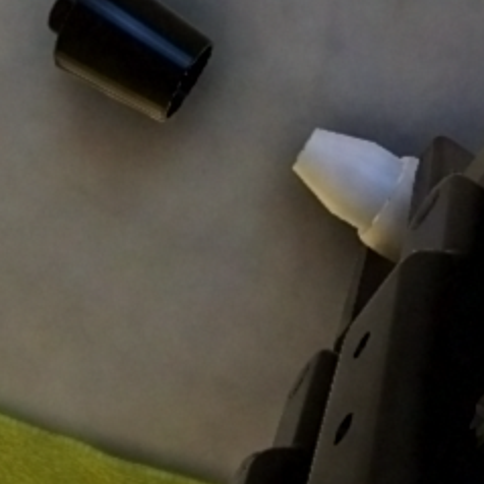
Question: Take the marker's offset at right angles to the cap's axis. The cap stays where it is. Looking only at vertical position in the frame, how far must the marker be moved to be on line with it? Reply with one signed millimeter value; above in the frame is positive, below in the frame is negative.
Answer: -1 mm
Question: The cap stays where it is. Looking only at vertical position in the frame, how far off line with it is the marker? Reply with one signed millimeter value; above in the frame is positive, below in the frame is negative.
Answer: +1 mm
